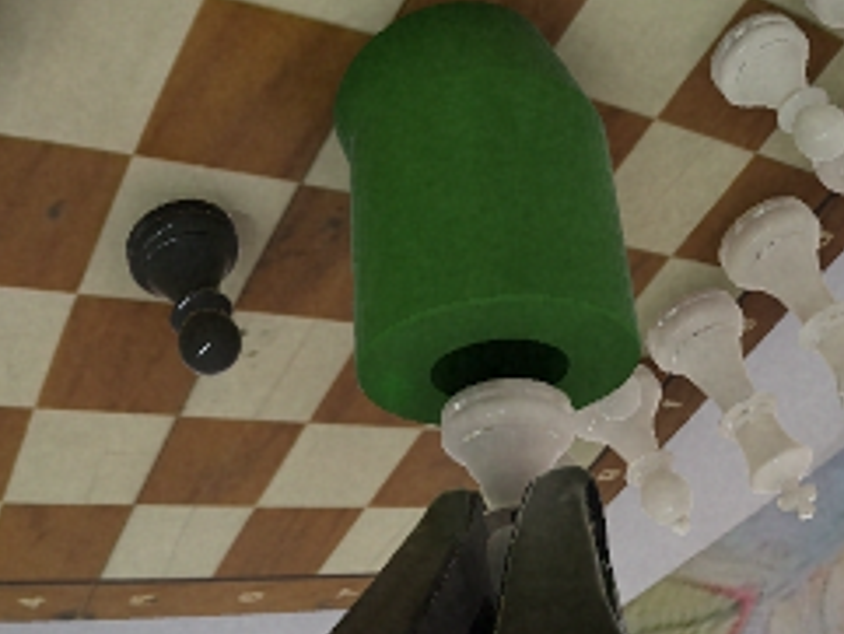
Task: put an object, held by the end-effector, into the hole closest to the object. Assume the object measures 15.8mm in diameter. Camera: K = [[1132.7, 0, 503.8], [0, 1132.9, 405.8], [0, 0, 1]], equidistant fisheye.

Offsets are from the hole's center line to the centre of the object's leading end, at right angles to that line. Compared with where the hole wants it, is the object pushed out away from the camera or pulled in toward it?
Pushed out
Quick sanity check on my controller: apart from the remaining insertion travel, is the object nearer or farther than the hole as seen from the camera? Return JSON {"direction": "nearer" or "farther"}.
{"direction": "farther"}
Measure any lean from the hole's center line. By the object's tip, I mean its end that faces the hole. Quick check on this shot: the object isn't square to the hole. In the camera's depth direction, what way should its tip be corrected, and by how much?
Toward the camera, 6°
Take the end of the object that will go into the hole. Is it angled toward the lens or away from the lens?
Away from the lens
